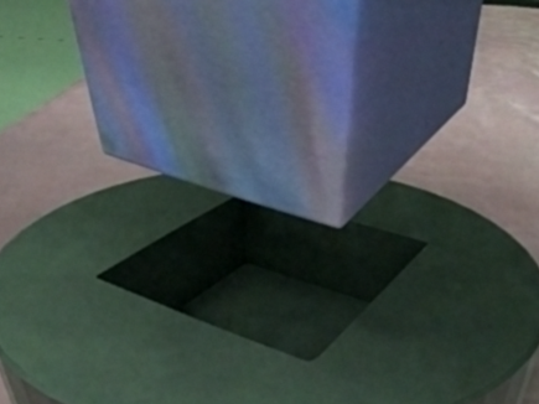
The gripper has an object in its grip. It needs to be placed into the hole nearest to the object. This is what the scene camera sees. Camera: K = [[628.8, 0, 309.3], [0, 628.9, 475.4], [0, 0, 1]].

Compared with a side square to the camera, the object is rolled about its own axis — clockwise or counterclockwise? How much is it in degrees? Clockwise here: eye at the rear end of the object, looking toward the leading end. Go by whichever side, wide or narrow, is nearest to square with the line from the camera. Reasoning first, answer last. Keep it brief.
Across its leading end, its midline runs from (184, 104) to (417, 161)
Square to the camera, that would run from (154, 134) to (428, 126)
So it's rolled about 33° clockwise
Answer: 33° clockwise
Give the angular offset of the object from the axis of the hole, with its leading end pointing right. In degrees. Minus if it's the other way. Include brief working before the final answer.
Leading end at (292, 130)
20 mm back along its center line: (288, 37)
If it were straight, that would be at (293, 35)
The difference has a component of 4.3 px left
At about 4.39 px/mm, that's 4.3 / 4.39 = 1.0 mm
Its rear end leans asin(1.0 / 20) = 3° that way, so its leading end points right
Answer: 3
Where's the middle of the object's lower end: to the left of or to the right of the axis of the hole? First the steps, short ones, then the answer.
Leading end at (292, 130), hole at (271, 260)
Gap along the axis ≈ 34.5 mm
Pushed straight in, it lands at (291, 260)
Its miss has a component of 20.0 px right
Scale that way ≈ 3.45 px/mm
Offset = 20.0 / 3.45 = 5.8 mm
Answer: Right
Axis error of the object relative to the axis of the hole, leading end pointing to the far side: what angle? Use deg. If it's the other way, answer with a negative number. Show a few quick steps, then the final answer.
If it were straight, the object would be seen about 74° from end-on
It's seen about 68° from end-on
Its rear end leans 74 - 68 = 6° to the near side, so its leading end points to the far side
Answer: 6
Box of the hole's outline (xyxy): [83, 191, 436, 362]
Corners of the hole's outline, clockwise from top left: (83, 277), (243, 191), (436, 244), (310, 362)
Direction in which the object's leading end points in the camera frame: [0.02, 0.63, 0.77]
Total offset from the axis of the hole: 5.8 mm
